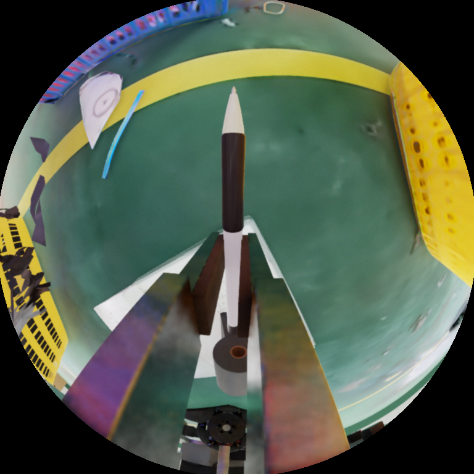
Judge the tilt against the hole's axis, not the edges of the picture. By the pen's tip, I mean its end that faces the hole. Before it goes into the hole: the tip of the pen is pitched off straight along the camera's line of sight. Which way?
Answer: Away from the lens
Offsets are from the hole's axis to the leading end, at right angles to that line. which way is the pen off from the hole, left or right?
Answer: left
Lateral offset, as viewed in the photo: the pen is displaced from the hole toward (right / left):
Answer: Left
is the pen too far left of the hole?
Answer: yes
